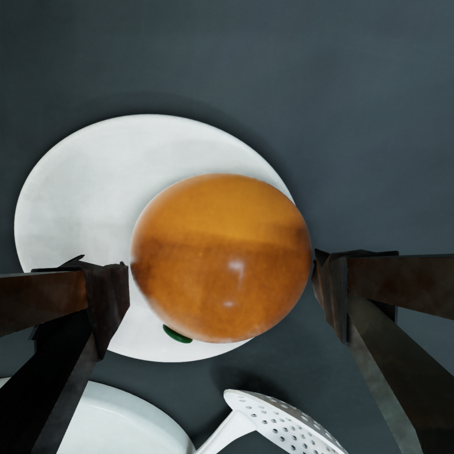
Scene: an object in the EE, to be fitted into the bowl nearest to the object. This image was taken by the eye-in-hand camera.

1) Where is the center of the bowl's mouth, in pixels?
[161, 257]

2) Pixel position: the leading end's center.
[221, 255]

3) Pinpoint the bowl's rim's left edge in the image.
[27, 238]

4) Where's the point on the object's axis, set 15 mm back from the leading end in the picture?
[221, 283]

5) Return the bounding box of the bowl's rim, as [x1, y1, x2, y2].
[27, 131, 291, 350]

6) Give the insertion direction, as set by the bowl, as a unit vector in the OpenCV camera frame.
[-0.01, -0.48, 0.88]

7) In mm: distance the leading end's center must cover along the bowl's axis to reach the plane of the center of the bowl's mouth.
8.6 mm

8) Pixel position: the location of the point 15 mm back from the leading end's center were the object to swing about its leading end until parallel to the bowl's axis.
[220, 283]

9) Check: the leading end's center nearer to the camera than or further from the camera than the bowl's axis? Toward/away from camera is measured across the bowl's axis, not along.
nearer

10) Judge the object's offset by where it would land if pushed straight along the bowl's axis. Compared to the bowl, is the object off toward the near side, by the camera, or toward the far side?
Toward the near side, 9.8 mm.

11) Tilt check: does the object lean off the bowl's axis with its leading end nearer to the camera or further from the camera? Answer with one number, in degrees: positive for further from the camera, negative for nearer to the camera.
0.6

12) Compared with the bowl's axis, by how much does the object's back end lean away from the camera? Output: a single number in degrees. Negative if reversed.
-0.6

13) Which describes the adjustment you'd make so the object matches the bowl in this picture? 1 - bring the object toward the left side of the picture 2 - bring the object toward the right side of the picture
1

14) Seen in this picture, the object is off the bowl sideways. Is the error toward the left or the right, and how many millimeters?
Toward the right, 19.8 mm
